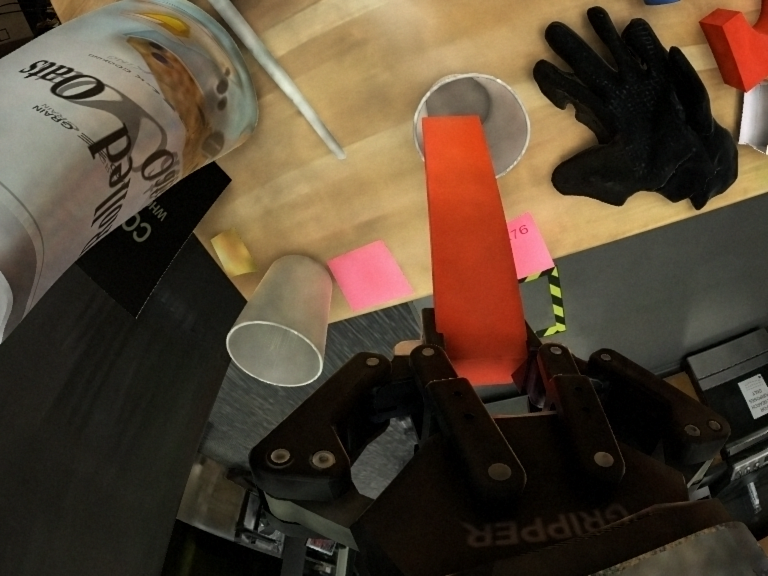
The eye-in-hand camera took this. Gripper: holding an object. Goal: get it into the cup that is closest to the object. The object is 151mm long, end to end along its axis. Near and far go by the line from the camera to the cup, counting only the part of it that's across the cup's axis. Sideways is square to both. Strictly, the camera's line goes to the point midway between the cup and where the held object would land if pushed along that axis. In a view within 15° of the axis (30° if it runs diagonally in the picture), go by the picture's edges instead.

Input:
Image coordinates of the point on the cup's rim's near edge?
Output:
(451, 80)

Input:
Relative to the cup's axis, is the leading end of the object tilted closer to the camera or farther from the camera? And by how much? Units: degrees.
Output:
Closer, 19 degrees

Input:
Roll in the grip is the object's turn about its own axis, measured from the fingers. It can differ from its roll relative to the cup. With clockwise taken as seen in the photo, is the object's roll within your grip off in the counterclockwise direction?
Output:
Yes

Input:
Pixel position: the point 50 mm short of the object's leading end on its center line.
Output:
(459, 193)

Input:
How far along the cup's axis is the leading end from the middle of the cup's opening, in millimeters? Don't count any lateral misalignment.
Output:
8.3 mm

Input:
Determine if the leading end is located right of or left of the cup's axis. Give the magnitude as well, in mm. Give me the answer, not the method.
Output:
Left, 15.6 mm

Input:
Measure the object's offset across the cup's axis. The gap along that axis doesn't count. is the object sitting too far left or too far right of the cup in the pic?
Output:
too far left

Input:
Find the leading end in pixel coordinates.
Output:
(450, 138)

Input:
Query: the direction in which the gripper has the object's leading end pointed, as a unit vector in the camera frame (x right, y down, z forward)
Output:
[0.02, -0.87, 0.50]

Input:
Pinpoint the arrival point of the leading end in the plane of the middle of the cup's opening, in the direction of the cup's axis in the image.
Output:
(449, 135)
